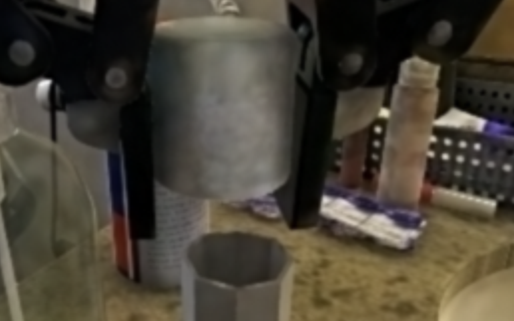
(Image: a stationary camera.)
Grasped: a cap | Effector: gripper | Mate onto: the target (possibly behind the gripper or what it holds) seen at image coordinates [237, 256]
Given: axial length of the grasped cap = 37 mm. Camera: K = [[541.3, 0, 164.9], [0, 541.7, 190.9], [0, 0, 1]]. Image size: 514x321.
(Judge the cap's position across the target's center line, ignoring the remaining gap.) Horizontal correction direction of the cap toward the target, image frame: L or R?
R
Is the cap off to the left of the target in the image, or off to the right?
It's off to the left.
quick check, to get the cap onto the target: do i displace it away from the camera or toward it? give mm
toward the camera, 4.8 mm
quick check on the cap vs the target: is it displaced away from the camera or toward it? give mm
away from the camera, 4.8 mm
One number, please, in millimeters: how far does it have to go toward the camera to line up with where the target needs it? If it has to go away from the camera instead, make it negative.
+4.8 mm
